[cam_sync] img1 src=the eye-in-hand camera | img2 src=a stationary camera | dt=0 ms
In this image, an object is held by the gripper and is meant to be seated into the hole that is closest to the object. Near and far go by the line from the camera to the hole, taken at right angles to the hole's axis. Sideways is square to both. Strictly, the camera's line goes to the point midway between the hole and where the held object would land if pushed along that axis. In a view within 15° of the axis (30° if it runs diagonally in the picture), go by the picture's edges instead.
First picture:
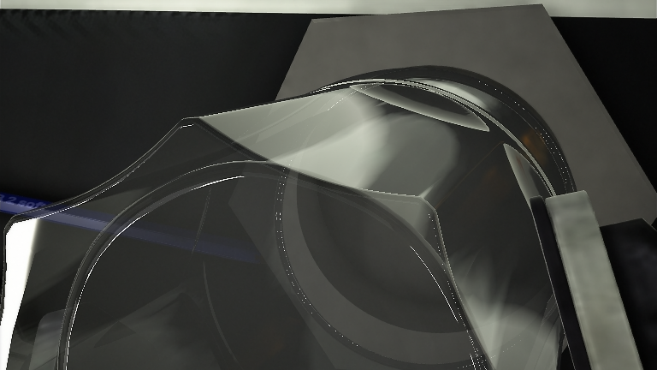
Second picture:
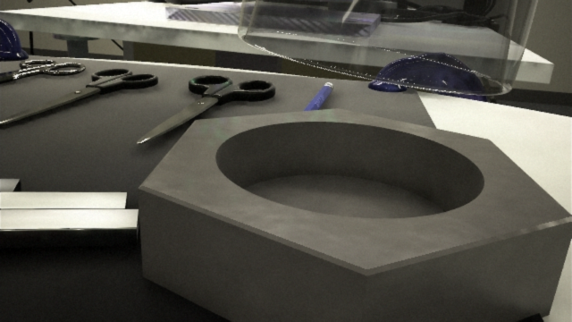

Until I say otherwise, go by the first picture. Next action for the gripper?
Swing the object's tail end 4 degrees to the right and 6 degrees away from the viewer, pivoting on its leading end. Shift the object 4.0 mm away from the viewer. Then guide it straight in.
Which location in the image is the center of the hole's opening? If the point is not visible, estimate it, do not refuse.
[428, 205]
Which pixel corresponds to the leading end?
[418, 223]
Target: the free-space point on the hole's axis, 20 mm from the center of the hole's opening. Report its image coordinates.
[418, 224]
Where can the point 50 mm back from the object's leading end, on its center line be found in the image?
[376, 269]
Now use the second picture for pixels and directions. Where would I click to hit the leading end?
[370, 59]
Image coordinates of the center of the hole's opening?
[346, 158]
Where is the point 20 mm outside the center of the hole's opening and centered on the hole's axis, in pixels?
[353, 95]
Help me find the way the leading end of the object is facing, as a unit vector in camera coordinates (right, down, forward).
[-0.17, 0.93, 0.34]
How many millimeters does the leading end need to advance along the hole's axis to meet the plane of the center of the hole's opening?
31.4 mm
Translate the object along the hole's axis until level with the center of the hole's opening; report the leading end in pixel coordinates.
[358, 160]
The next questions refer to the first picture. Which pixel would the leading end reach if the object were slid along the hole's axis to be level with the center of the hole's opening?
[433, 193]
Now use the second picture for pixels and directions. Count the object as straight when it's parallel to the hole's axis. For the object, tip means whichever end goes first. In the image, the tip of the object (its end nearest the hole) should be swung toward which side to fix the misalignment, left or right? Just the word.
right
